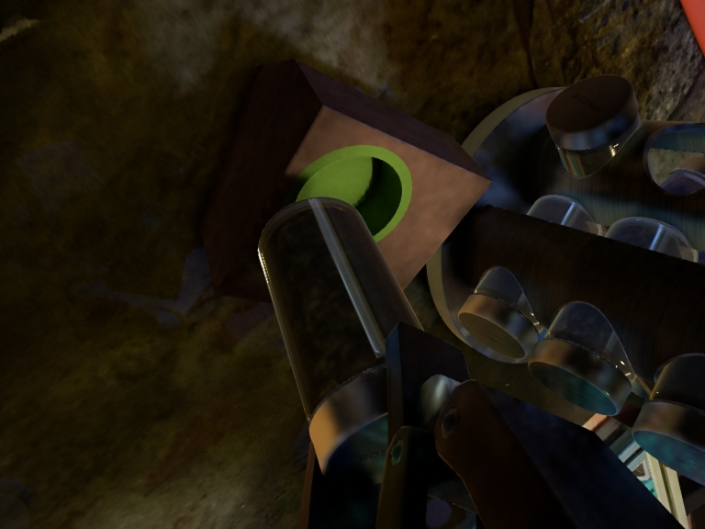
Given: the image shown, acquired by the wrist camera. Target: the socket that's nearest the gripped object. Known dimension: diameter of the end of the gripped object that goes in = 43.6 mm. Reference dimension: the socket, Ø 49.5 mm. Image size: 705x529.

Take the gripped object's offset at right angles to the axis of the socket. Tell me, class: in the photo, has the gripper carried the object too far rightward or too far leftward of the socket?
It has carried it too far leftward.
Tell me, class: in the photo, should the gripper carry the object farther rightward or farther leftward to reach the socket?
It should carry it farther rightward.
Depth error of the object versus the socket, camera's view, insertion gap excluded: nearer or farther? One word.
nearer
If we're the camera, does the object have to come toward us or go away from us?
away from us
